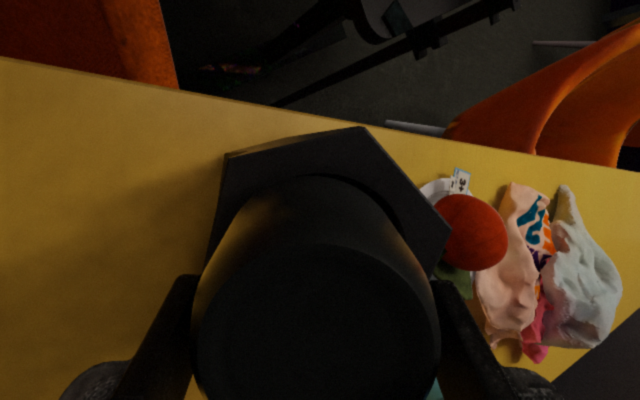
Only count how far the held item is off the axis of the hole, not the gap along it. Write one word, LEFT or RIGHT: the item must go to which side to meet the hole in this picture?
RIGHT
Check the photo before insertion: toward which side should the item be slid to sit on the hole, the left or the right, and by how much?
The right, 4.0 mm
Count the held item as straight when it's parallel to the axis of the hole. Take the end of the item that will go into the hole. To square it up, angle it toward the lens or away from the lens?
Toward the lens
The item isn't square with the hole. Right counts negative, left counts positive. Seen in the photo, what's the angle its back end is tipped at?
-3°
